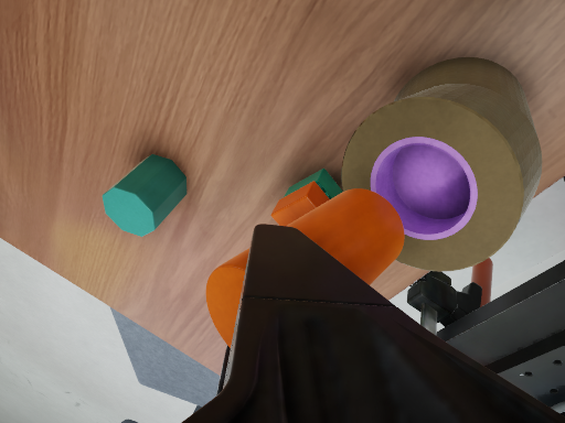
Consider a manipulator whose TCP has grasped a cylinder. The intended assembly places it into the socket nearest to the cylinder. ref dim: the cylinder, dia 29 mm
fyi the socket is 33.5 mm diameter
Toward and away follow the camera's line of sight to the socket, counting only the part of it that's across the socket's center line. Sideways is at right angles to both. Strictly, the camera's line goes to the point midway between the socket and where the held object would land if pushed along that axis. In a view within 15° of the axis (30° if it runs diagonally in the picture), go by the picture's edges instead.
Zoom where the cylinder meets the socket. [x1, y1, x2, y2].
[250, 120, 490, 360]
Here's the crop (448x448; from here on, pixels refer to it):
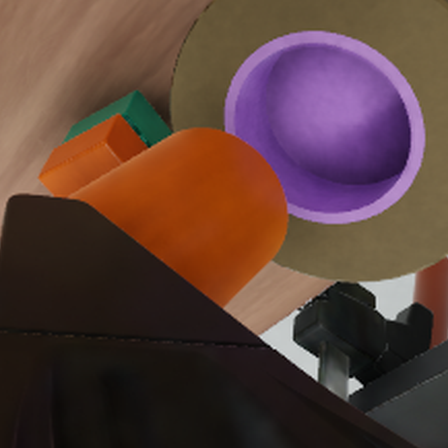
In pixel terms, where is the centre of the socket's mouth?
(316, 131)
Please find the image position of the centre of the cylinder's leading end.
(213, 201)
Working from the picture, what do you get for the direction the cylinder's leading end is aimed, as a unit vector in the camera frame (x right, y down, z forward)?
[0.62, -0.34, 0.71]
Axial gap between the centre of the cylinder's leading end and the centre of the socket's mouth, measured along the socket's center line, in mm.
19 mm
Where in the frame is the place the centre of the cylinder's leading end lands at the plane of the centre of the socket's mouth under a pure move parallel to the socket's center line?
(258, 165)
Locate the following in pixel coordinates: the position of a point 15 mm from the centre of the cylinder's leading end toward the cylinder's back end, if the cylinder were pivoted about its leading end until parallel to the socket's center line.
(171, 235)
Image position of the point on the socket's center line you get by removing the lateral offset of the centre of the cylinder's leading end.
(274, 166)
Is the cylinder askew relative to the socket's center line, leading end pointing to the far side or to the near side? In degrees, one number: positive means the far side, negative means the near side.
0.5
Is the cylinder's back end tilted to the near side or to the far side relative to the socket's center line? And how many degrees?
0.5° to the near side
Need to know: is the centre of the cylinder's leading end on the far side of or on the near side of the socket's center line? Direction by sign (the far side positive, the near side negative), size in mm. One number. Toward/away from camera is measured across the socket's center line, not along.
15
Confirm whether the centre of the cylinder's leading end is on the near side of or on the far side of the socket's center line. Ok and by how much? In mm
15 mm to the far side
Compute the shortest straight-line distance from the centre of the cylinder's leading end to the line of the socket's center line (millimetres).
15
